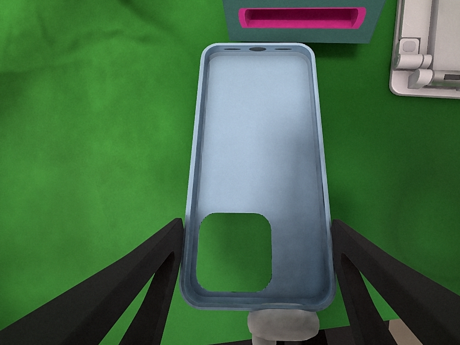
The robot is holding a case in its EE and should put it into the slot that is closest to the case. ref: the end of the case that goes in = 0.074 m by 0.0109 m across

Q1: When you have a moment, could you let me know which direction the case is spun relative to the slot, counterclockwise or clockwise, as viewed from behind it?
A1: Clockwise
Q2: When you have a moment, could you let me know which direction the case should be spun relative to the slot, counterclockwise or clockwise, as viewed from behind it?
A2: Counterclockwise
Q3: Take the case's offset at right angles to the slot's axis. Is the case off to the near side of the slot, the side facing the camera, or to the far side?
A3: far
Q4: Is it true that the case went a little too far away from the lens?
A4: Yes
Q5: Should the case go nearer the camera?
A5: Yes
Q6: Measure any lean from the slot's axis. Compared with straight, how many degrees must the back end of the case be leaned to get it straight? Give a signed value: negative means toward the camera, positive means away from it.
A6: -11°
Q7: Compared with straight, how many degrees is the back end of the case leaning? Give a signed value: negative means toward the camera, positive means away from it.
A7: +11°
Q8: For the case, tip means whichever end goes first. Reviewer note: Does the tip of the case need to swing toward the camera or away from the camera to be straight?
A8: The tip needs to swing 11° away from the camera.
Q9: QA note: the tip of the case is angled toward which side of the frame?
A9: Left
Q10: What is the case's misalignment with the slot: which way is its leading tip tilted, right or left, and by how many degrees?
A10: Left, 11 degrees
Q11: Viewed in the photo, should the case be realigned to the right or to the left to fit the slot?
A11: Right
